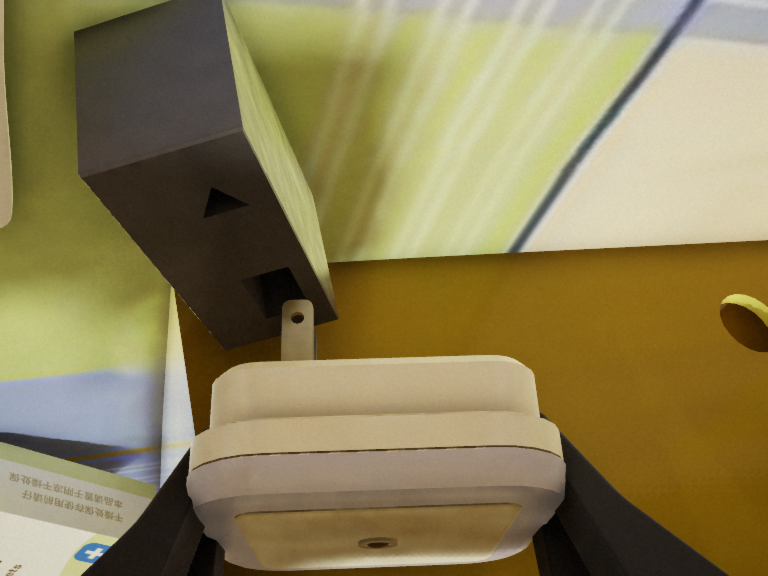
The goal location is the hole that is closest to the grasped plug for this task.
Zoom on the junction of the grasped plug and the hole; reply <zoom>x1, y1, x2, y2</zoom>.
<zoom>130, 226, 480, 576</zoom>
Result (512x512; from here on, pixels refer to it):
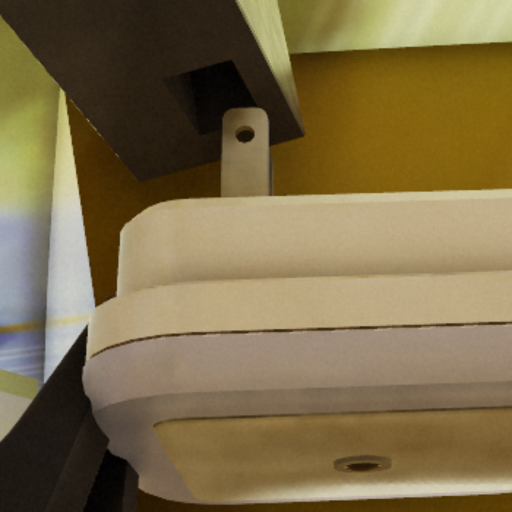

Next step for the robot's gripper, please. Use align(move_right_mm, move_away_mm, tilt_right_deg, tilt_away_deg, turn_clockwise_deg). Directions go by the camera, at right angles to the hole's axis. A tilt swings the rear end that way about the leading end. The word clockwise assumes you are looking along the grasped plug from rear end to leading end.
align(-4.1, -3.4, 10, -2, -11)

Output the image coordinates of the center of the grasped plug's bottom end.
[248, 130]

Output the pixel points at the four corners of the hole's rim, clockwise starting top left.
[161, 79], [231, 59], [263, 117], [199, 135]

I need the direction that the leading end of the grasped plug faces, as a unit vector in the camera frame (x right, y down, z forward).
[-0.04, -0.88, 0.48]

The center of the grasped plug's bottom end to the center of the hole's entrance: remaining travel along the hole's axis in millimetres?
4.2 mm

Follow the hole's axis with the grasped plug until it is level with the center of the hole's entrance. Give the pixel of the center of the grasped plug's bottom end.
[244, 106]

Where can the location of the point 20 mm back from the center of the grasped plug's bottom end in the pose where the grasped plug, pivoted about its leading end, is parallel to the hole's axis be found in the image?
[271, 252]
